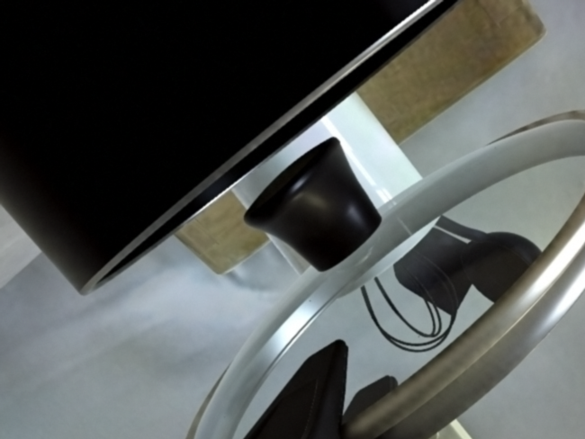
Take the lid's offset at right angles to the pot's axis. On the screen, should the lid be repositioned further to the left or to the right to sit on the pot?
It should be repositioned further to the right.

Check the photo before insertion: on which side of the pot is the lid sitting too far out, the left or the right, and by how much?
The left, 12 mm

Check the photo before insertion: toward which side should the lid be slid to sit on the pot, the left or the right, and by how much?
The right, 12 mm

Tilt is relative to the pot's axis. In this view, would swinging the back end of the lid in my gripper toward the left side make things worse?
No

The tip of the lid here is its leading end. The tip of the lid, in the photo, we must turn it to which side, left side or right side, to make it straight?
right
